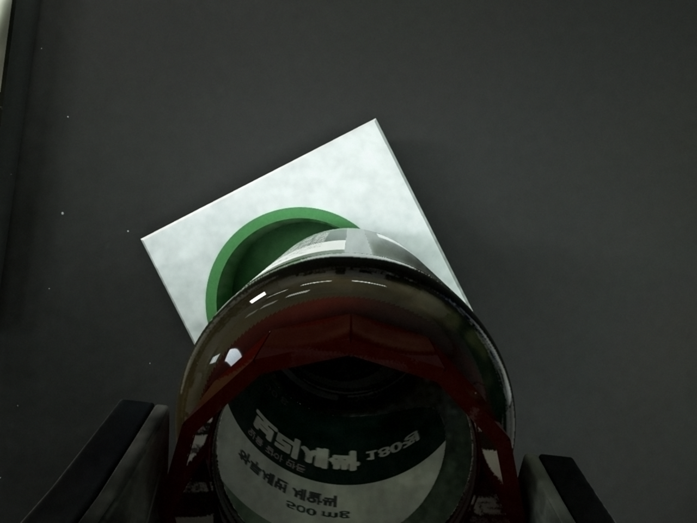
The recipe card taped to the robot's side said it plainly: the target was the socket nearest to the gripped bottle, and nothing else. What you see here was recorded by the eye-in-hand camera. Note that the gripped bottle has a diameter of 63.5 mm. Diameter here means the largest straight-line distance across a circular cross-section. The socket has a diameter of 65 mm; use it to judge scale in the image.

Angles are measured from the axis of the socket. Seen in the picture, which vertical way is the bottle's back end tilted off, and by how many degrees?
Down, 6°

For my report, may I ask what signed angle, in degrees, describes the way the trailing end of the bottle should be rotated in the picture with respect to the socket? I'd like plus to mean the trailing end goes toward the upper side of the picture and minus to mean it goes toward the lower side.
+6°

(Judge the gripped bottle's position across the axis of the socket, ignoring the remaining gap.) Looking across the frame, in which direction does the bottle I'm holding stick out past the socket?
To the right.

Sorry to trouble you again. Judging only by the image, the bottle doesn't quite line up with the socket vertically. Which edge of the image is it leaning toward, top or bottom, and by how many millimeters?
Bottom, 3.4 mm
